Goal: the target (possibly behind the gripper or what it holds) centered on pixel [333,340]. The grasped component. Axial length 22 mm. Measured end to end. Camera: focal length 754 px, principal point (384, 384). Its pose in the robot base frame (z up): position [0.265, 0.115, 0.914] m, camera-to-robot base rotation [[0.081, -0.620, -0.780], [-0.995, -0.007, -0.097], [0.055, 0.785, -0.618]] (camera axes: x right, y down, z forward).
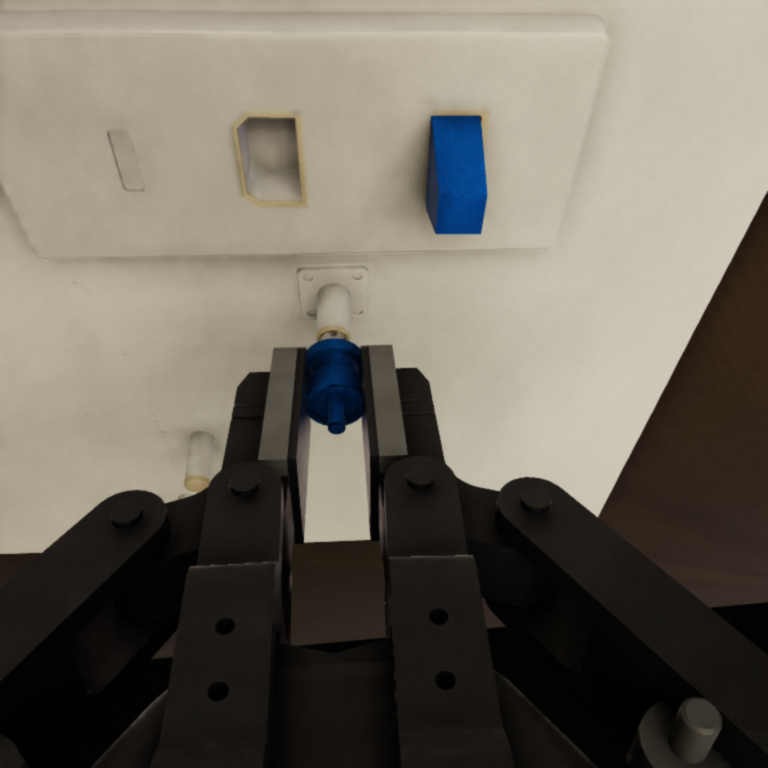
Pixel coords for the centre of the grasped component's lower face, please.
(334, 360)
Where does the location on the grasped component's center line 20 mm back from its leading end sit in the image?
(335, 423)
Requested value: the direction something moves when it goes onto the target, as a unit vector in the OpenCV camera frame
[-0.05, -0.78, 0.62]
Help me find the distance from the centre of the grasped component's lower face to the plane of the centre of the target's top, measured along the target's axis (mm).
10.0 mm
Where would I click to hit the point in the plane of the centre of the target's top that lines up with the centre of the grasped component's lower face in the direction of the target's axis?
(333, 327)
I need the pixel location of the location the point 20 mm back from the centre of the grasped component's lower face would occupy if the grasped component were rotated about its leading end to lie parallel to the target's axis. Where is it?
(335, 433)
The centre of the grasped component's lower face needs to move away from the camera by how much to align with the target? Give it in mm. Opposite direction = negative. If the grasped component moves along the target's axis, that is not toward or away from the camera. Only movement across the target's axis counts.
+4.7
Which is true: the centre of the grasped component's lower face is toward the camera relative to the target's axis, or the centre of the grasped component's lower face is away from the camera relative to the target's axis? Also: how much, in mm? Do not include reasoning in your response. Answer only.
Toward, 4.7 mm
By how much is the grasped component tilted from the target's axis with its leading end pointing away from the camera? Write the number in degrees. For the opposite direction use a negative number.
+9
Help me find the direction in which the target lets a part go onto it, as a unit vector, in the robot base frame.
[0.00, 0.00, -1.00]
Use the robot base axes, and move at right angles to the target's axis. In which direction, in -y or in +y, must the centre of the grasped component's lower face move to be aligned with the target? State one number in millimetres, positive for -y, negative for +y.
+0.1
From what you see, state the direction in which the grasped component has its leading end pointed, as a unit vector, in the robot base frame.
[-0.16, 0.00, -0.99]
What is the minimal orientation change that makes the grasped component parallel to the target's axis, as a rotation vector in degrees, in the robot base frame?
[0, -9, 0]
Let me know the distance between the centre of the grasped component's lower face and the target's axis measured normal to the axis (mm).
4.7 mm
